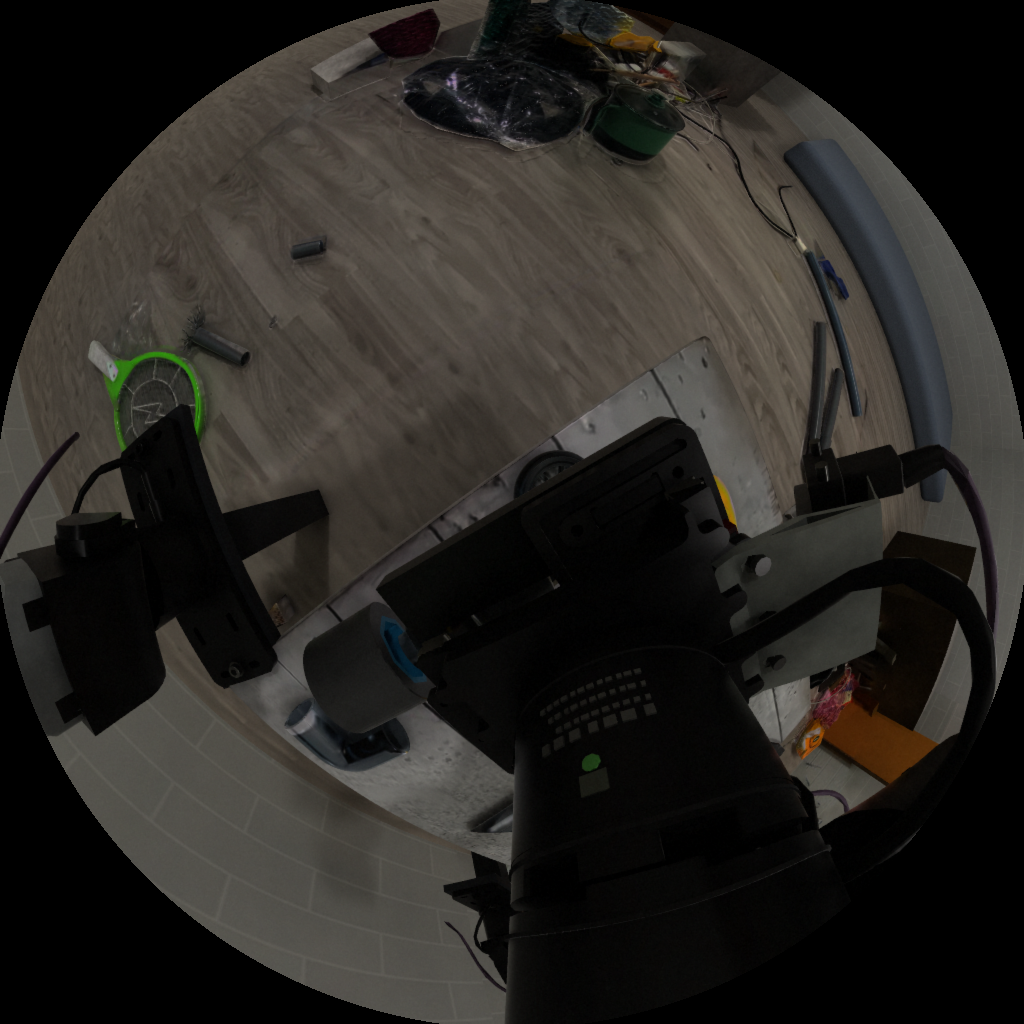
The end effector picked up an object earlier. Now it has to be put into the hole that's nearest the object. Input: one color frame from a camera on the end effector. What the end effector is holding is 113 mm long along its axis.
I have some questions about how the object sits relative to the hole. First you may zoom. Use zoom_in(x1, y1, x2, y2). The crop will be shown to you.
zoom_in(340, 580, 480, 720)
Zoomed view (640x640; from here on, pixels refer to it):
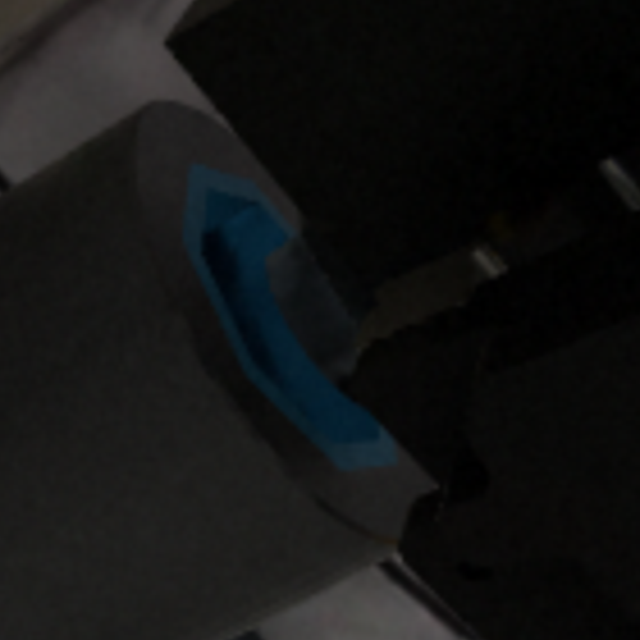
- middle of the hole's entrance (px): [292, 316]
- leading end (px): [327, 332]
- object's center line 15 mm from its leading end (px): [435, 256]
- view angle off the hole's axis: 70.5°
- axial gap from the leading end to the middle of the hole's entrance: 2 mm
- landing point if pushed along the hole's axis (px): [309, 342]
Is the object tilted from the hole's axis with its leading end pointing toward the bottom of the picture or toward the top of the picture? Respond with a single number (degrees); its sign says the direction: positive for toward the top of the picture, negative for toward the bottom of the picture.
-4.6
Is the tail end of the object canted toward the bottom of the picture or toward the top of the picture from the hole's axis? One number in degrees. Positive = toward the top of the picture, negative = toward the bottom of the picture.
+4.6
